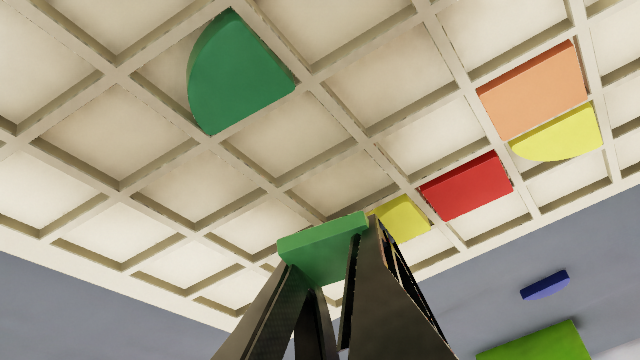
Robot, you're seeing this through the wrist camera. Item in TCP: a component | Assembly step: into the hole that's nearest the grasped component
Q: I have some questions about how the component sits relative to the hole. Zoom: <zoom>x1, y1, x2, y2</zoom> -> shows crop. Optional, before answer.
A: <zoom>130, 30, 440, 340</zoom>
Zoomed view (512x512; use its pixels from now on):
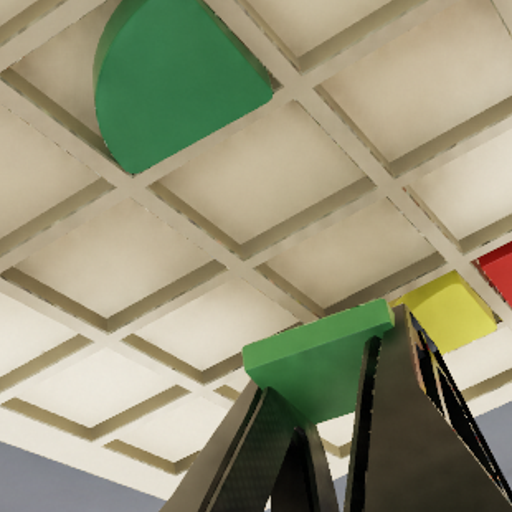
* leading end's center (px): [336, 355]
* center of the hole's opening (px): [354, 265]
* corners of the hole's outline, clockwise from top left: [253, 268], [386, 196], [448, 263], [327, 323]
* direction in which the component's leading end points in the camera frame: [-0.16, -0.78, 0.61]
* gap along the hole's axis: 15.7 mm
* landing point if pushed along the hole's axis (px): [316, 281]

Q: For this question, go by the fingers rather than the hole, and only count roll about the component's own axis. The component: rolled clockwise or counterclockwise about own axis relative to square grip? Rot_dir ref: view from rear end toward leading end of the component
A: clockwise

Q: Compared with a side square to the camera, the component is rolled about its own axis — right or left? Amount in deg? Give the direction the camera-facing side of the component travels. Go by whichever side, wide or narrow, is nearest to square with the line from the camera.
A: 13° left

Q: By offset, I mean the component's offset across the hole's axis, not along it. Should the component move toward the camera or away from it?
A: toward

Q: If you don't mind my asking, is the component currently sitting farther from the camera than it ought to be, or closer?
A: farther

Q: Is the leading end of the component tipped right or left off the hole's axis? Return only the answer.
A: right

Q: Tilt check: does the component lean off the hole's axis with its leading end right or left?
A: right

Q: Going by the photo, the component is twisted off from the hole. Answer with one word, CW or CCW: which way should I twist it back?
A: CCW
